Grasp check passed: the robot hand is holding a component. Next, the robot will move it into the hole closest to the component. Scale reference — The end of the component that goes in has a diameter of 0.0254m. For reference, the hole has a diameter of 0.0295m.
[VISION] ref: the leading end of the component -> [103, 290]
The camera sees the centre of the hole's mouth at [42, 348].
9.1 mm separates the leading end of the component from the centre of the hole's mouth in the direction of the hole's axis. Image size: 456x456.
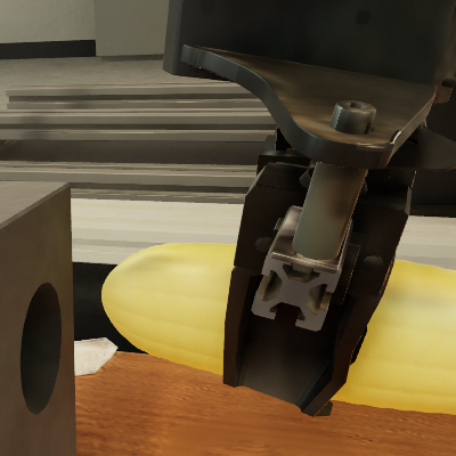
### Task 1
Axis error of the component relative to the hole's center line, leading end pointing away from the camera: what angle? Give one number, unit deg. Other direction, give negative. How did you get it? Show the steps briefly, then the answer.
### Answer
If it were straight, the component would be seen about 77° from end-on
It's seen about 74° from end-on
Its back end leans 77 - 74 = 3° closer to the camera, so its leading end points farther from the camera
Answer: 3
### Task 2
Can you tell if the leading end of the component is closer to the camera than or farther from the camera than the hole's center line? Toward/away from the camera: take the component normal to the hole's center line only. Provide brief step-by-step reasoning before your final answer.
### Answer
Leading end at [103, 290], hole at [42, 348]
Gap along the axis ≈ 9.1 mm
Pushed straight in, it lands at [66, 288]
Its miss has a component of 19.6 px farther from the camera
Scale that way ≈ 1.22 px/mm
Offset = 19.6 / 1.22 = 16.1 mm
Answer: farther
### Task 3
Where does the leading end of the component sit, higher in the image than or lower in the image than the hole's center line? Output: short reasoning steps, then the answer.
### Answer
Leading end at [103, 290], hole at [42, 348]
Gap along the axis ≈ 9.1 mm
Pushed straight in, it lands at [66, 288]
Its miss has a component of 61.5 px up in the image
Scale that way ≈ 4.29 px/mm
Offset = 61.5 / 4.29 = 14.3 mm
Answer: higher
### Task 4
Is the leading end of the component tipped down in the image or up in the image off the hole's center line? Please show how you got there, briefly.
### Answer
Leading end at [103, 290]
50 mm back along its center line: [322, 323]
If it were straight, that would be at [324, 303]
The difference has a component of 20.2 px down in the image
At about 4.6 px/mm, that's 20.2 / 4.6 = 4.4 mm
Its back end leans asin(4.4 / 50) = 5° that way, so its leading end points up in the image
Answer: up
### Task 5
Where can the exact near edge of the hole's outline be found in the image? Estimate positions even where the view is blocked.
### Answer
[20, 349]
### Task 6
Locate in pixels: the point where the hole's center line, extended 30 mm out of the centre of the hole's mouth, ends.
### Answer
[177, 359]
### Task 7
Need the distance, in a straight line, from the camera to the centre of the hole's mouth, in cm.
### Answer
15.9 cm
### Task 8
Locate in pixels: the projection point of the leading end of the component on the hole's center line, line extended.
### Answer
[81, 351]
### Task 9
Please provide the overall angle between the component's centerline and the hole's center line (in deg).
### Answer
6
